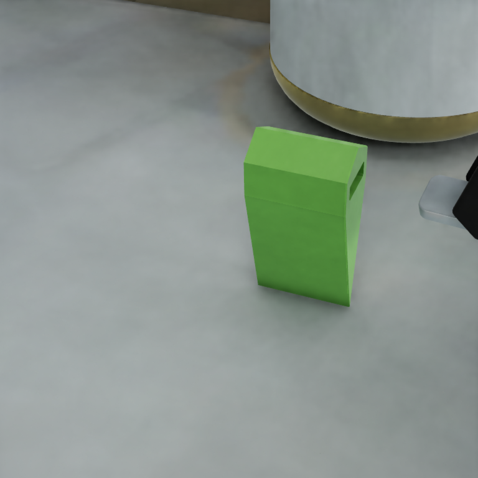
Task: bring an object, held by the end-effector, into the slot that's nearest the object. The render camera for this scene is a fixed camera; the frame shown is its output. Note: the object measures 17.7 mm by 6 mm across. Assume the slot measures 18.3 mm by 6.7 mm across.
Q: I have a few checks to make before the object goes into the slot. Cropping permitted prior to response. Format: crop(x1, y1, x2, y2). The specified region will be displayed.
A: crop(298, 110, 478, 290)
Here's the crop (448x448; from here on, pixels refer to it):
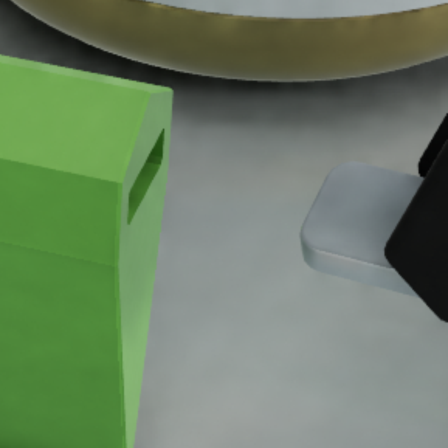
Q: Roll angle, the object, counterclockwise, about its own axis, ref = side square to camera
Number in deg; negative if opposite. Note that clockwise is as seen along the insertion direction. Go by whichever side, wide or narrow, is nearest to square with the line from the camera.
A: -36
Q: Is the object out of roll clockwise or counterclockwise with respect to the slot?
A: counterclockwise
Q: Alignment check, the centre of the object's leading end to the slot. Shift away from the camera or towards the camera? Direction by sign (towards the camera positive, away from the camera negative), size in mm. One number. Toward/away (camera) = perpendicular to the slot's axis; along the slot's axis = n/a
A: 0
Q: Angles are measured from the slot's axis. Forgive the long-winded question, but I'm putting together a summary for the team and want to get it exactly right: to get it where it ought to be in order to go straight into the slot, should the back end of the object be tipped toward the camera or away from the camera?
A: Away
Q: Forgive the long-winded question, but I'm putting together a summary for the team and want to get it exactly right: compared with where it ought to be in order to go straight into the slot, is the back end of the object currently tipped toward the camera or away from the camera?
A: Toward
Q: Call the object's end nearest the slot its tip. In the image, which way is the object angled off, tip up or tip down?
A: Tip up
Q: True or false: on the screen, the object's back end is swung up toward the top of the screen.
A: False
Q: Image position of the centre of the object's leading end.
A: (314, 210)
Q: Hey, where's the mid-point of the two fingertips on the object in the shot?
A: (430, 242)
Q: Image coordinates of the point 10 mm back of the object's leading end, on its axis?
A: (379, 227)
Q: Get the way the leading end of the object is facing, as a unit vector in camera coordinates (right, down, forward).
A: [-0.87, -0.25, 0.42]
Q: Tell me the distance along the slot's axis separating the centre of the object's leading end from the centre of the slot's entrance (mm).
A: 26
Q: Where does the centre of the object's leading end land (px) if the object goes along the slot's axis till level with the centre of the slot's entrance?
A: (145, 176)
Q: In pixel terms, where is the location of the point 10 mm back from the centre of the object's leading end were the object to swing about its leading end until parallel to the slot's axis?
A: (381, 224)
